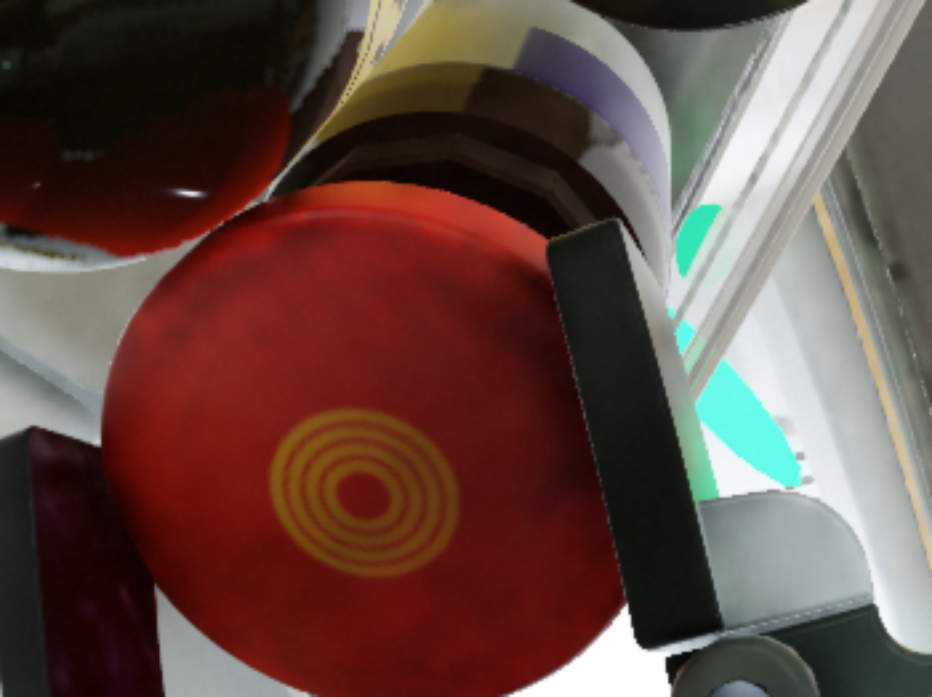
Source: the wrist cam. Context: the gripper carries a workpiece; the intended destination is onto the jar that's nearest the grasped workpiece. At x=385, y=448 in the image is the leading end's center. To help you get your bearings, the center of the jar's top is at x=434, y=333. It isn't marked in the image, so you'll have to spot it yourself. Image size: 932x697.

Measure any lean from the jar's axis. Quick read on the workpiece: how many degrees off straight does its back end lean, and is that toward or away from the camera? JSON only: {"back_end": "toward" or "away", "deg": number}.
{"back_end": "toward", "deg": 6.9}
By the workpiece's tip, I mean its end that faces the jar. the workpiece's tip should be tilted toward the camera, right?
yes
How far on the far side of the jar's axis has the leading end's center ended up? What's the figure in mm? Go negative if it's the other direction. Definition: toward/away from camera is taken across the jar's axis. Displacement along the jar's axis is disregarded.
-6
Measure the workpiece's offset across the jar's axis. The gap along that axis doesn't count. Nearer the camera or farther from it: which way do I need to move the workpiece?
Farther from it.
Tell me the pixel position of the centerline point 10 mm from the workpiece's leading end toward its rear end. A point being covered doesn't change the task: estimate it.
x=365, y=491
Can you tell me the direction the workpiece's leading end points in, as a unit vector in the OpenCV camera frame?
[0.19, -0.42, 0.89]
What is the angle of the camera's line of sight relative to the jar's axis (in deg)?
31.3 degrees
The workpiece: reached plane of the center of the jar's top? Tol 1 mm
no
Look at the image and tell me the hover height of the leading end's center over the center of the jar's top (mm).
37 mm
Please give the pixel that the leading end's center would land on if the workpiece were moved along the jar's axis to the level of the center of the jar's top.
x=448, y=302
